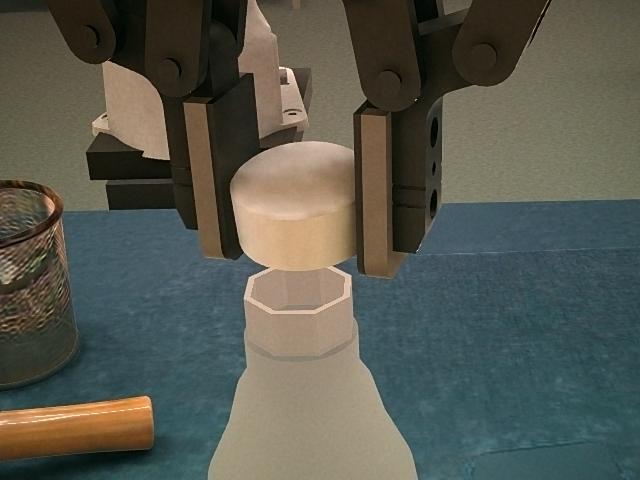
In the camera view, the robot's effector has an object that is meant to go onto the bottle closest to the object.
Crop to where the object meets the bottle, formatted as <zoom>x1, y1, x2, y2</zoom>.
<zoom>170, 140, 420, 390</zoom>
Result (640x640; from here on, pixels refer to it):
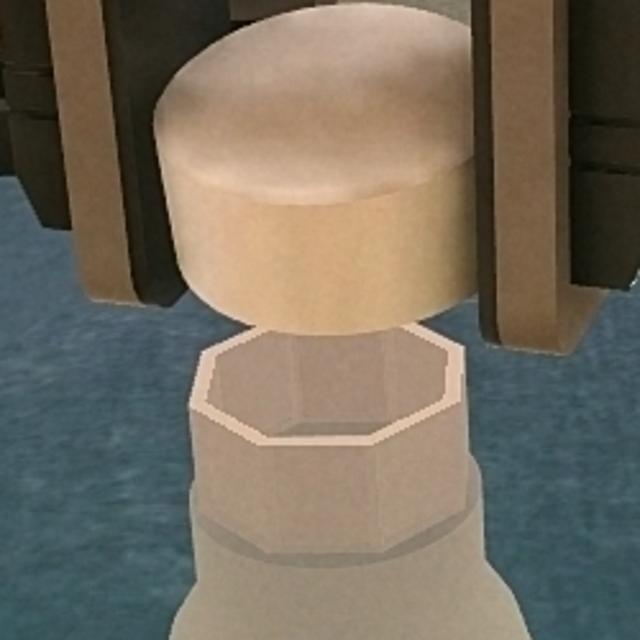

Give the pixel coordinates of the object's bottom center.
(351, 227)

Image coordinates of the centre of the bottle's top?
(328, 375)

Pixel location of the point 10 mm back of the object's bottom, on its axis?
(338, 130)

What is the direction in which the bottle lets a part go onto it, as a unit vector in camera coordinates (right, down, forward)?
[0.06, 0.89, 0.45]

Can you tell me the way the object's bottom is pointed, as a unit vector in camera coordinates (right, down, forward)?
[0.11, 0.81, 0.58]

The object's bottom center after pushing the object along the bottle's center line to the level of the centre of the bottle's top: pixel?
(360, 355)

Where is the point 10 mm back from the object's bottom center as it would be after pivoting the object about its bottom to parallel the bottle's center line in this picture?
(344, 121)

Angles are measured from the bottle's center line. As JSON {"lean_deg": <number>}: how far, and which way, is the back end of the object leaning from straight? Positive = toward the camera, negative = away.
{"lean_deg": 8}

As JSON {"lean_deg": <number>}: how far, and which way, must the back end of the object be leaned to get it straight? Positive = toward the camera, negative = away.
{"lean_deg": -8}

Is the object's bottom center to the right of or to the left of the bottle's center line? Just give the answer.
Right

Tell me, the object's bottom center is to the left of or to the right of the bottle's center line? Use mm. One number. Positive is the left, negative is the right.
-3

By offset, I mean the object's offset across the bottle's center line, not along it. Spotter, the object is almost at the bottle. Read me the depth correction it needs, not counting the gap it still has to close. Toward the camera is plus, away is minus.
+3 mm

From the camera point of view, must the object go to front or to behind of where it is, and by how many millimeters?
To front, 3 mm

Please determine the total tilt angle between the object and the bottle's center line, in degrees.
9°

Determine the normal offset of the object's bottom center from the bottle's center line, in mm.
4 mm
